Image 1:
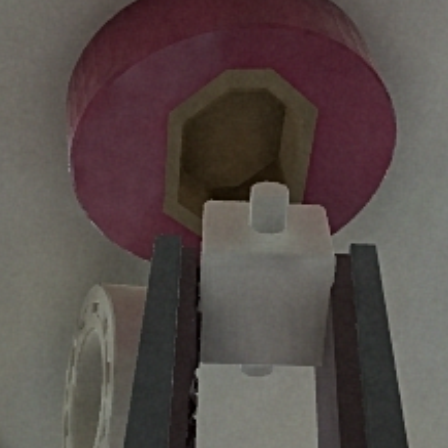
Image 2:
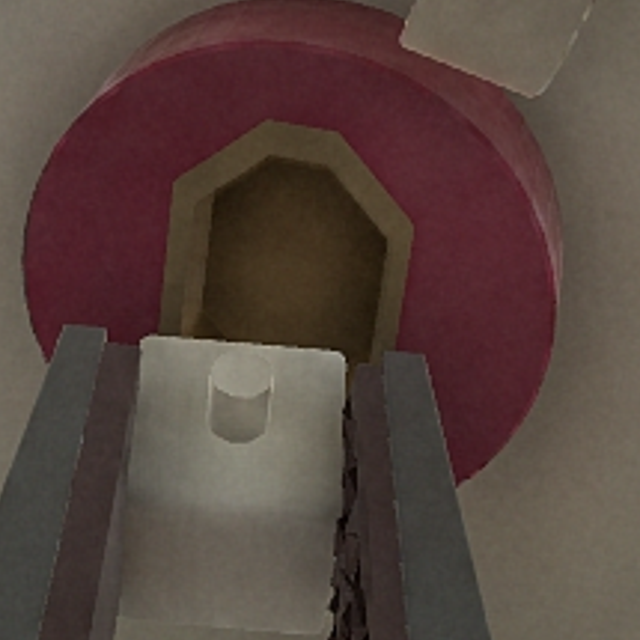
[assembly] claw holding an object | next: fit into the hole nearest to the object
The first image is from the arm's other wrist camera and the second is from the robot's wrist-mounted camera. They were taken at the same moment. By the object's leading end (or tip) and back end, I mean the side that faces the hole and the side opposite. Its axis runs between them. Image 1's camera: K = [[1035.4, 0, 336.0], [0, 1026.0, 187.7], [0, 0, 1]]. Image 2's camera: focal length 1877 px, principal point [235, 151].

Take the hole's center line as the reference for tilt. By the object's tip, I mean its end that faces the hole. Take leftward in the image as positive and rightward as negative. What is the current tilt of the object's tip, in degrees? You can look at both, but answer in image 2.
14°

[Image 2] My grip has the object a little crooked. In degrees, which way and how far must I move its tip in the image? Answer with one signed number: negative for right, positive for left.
-14°

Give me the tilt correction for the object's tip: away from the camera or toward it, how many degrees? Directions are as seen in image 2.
Away from the camera, 16°

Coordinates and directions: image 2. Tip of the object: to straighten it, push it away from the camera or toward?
Away

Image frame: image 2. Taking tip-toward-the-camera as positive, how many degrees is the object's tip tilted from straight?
16 degrees
